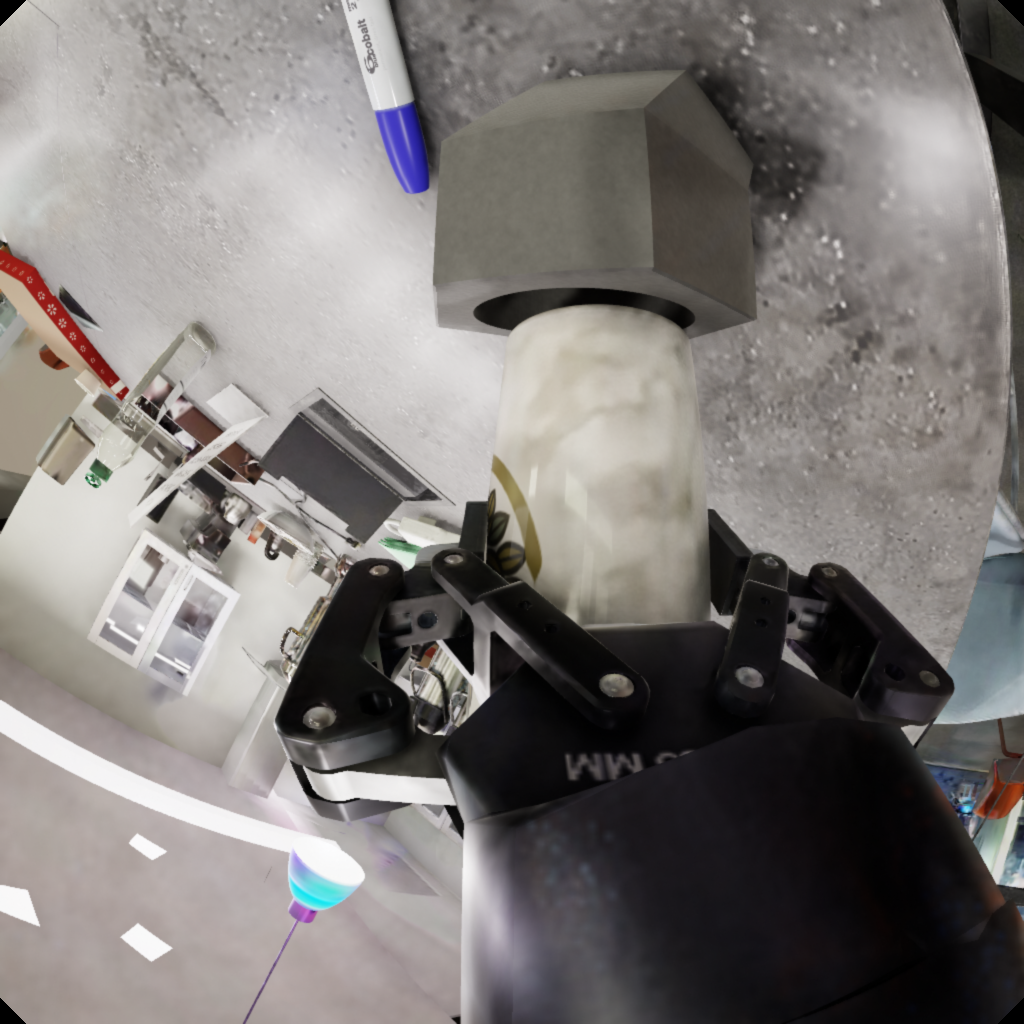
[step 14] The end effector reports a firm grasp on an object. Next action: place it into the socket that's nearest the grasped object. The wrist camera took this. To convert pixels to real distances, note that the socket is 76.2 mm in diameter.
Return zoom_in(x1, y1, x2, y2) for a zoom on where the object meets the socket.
zoom_in(360, 250, 830, 720)
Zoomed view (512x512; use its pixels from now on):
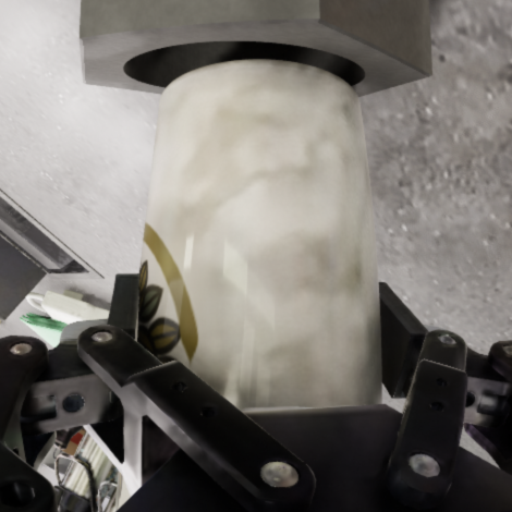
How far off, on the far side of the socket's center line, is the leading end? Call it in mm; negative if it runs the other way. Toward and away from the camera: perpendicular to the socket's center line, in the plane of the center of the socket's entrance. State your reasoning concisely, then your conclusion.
Leading end at (259, 99), socket at (244, 73)
Gap along the axis ≈ 6.9 mm
Pushed straight in, it lands at (259, 79)
Its miss has a component of 4.8 px away from the camera
Scale that way ≈ 0.65 px/mm
Offset = 4.8 / 0.65 = 7.4 mm
Final answer: +7.4
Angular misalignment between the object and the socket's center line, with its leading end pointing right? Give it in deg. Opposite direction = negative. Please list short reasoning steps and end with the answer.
Leading end at (259, 99)
50 mm back along its center line: (259, 249)
If it were straight, that would be at (255, 249)
The difference has a component of 3.2 px right
At about 3.09 px/mm, that's 3.2 / 3.09 = 1.0 mm
Its tail end leans asin(1.0 / 50) = 1° that way, so its leading end points left
Final answer: -1
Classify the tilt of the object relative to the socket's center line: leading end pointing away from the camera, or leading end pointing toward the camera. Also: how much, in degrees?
Away, 12 deg
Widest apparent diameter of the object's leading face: 194 px
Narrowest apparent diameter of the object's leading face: 74 px
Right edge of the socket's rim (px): (362, 80)
